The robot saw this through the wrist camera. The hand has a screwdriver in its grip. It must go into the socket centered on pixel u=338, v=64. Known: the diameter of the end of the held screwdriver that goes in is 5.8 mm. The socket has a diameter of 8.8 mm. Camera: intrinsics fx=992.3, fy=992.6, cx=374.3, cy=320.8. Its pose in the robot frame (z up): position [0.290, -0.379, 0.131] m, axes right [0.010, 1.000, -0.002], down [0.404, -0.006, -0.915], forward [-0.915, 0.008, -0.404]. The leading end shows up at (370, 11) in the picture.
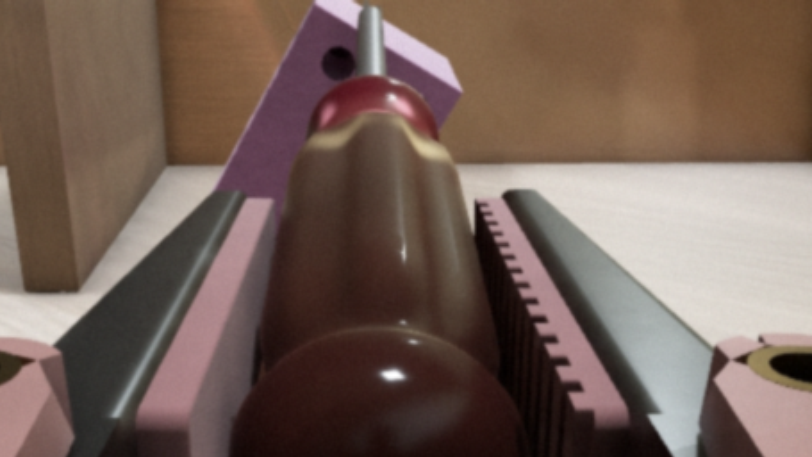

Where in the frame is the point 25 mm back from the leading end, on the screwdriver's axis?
(370, 32)
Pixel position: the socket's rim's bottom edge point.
(338, 81)
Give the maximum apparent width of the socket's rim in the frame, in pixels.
35
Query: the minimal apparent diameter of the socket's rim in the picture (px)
33
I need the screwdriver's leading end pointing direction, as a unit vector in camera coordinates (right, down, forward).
[-0.01, -0.47, 0.88]
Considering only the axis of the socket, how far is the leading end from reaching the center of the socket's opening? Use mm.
Hard to tell from nearly end-on: roughly 2 to 30 mm. A look from the side would settle it.
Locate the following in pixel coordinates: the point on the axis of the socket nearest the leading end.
(336, 74)
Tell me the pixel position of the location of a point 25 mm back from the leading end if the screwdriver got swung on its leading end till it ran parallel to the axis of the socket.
(370, 24)
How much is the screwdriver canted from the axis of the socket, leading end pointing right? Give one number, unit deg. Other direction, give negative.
0
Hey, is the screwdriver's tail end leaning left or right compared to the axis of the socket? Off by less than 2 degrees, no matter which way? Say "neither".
neither
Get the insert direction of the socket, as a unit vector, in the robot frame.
[-1.00, 0.00, 0.00]
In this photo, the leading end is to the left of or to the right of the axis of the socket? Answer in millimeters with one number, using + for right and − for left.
+8.3
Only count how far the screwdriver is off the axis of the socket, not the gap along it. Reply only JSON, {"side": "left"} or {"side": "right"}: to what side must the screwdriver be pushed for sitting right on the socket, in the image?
{"side": "left"}
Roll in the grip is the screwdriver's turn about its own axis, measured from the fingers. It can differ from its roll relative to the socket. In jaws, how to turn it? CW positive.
-21°
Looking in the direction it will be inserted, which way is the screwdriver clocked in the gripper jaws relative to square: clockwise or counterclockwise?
Clockwise
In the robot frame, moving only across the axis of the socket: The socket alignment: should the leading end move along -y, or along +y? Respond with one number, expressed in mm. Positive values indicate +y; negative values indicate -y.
-8.3
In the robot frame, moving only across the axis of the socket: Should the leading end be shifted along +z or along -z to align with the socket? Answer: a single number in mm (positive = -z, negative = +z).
+15.2
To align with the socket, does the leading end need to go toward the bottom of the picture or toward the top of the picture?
down
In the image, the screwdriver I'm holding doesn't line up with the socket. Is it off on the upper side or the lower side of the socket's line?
upper
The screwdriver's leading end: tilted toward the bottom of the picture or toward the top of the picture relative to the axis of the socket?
up
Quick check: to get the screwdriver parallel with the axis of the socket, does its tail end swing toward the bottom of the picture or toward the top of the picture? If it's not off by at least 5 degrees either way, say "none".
none
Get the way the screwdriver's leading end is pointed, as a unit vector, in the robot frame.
[-1.00, 0.00, 0.07]
